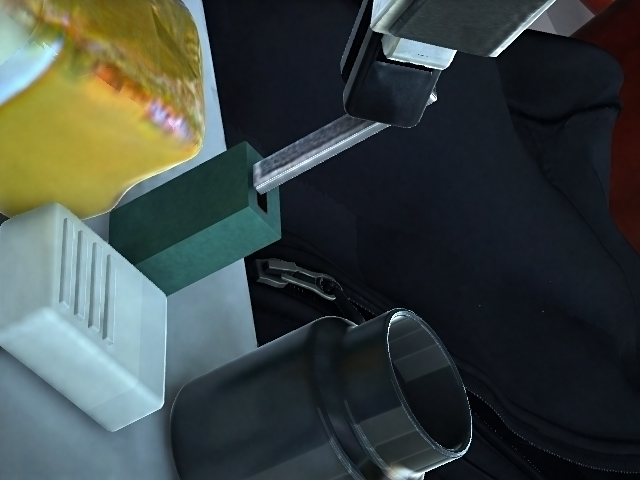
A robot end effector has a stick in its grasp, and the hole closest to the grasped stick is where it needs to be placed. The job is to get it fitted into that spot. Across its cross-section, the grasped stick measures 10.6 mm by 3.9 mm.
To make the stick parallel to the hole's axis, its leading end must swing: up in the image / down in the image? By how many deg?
up, 1°

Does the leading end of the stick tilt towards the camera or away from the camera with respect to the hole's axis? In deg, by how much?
towards, 3°

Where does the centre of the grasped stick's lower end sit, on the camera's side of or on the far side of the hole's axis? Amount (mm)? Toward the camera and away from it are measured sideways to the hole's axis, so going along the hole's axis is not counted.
camera's side, 1.9 mm

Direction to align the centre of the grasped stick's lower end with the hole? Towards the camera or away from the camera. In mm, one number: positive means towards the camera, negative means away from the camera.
-1.9

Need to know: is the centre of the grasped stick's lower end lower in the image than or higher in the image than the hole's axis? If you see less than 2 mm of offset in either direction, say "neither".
higher

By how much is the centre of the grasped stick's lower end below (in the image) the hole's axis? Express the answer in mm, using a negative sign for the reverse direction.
-4.4
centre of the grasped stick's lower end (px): (255, 180)
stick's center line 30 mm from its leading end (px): (345, 132)
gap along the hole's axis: 1.2 mm
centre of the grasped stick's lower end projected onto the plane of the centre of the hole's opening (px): (252, 182)
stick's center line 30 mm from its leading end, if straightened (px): (344, 134)
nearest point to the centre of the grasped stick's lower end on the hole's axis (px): (265, 193)
